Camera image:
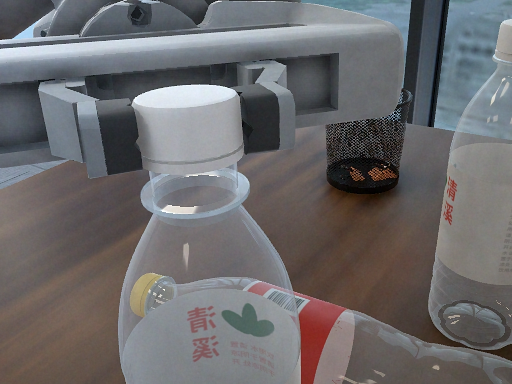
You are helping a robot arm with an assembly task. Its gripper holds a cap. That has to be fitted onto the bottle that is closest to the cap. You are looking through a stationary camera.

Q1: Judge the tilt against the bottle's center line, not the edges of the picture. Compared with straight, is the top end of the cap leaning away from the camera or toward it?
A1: Away
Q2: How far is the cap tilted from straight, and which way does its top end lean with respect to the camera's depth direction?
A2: 4 degrees, top end away from the camera
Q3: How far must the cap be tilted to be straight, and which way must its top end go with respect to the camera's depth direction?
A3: 4 degrees, top end toward the camera
